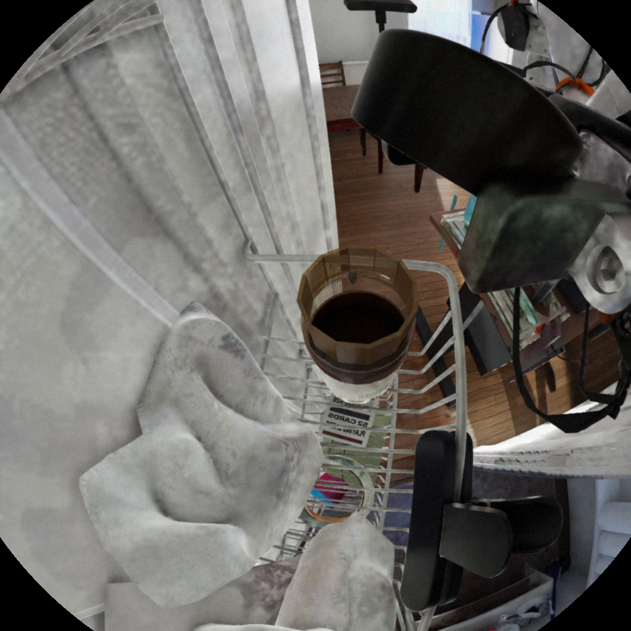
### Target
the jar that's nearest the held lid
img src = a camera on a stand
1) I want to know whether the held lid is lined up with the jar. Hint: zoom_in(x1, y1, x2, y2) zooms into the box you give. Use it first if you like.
zoom_in(230, 0, 620, 390)
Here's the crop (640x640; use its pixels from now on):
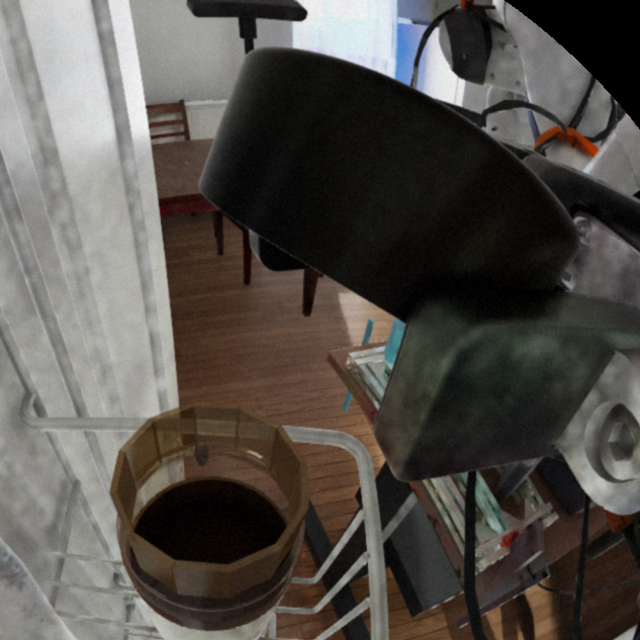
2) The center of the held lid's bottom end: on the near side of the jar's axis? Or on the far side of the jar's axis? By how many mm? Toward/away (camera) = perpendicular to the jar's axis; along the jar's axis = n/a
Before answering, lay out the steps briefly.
Lower end at (360, 251), jar at (210, 476)
Gap along the axis ≈ 43.0 mm
Pushed straight on, it lands at (312, 444)
Its miss has a component of 50.6 px to the far side
Scale that way ≈ 4.2 px/mm
Offset = 50.6 / 4.2 = 12.0 mm
Final answer: far side, 12.0 mm
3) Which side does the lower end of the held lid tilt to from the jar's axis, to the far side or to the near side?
near side
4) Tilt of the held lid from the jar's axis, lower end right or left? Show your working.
Lower end at (360, 251)
10 mm back along its center line: (393, 189)
If it were straight, that would be at (372, 184)
The difference has a component of 25.8 px right
At about 8.08 px/mm, that's 25.8 / 8.08 = 3.2 mm
Its rear end leans asin(3.2 / 10) = 19° that way, so its lower end points left
Final answer: left
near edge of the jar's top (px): (186, 570)
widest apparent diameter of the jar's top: 199 px
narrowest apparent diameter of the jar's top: 169 px
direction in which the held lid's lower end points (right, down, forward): [-0.23, 0.54, 0.81]
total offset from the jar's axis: 22.2 mm
